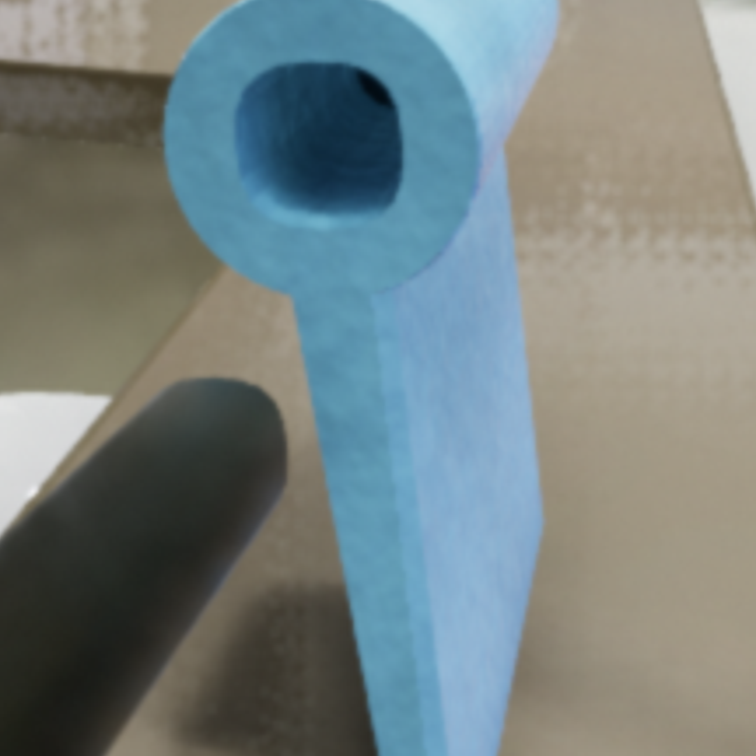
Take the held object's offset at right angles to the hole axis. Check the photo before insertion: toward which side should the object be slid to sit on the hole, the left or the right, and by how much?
The left, 1.1 mm
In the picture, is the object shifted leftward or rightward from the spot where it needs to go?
It's shifted rightward.
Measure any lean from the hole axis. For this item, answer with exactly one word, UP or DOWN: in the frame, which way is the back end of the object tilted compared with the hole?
UP
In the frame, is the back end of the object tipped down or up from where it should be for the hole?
up
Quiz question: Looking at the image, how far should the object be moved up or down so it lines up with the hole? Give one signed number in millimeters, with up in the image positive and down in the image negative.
+9.7 mm
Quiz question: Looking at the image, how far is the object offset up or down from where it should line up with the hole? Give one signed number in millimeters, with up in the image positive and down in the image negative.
-9.7 mm
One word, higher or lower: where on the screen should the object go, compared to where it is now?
higher
